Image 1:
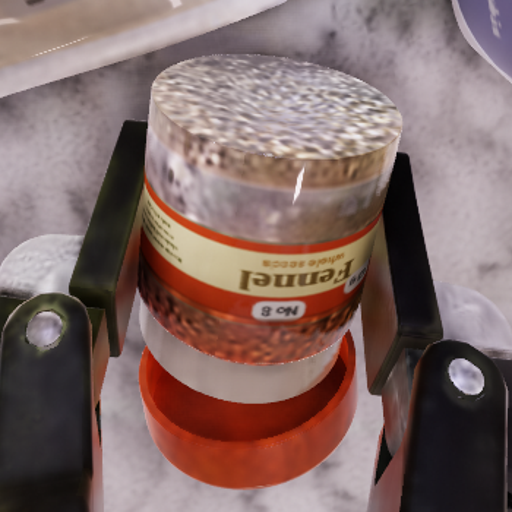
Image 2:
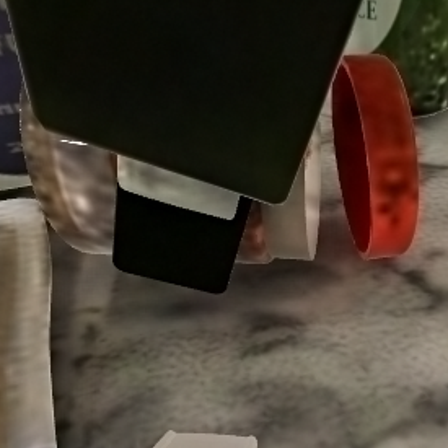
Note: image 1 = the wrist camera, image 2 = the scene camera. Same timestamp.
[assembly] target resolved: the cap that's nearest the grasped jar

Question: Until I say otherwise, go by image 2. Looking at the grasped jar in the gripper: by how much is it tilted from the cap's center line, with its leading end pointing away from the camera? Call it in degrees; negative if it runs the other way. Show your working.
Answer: If it were straight, the grasped jar would be seen about 84° from end-on
It's seen about 95° from end-on
Its rear end leans 95 - 84 = 11° farther from the camera, so its leading end points closer to the camera
Final answer: -11
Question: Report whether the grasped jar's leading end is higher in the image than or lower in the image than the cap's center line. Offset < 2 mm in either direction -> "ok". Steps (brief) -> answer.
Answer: Leading end at (314,170), cap at (350,163)
Gap along the axis ≈ 8.3 mm
Pushed straight in, it lands at (350,167)
Its miss has a component of 3.1 px down in the image
Scale that way ≈ 4.63 px/mm
Offset = 3.1 / 4.63 = 0.7 mm
Final answer: ok
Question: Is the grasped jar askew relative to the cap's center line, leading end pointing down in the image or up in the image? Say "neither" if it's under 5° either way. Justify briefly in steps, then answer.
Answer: Leading end at (314,170)
30 mm back along its center line: (173,159)
If it were straight, that would be at (171,183)
The difference has a component of 24.5 px up in the image
At about 5.02 px/mm, that's 24.5 / 5.02 = 4.9 mm
Its rear end leans asin(4.9 / 30) = 9° that way, so its leading end points down in the image
Final answer: down
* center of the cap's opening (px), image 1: (245,351)
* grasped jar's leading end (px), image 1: (240,315)
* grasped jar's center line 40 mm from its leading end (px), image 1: (268,137)
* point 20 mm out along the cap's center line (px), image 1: (234,267)
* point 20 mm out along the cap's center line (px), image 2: (260,172)
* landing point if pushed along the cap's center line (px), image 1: (245,349)
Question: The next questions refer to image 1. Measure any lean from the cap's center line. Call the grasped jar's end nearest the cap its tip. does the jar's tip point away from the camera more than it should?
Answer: yes
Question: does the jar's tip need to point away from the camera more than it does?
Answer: no
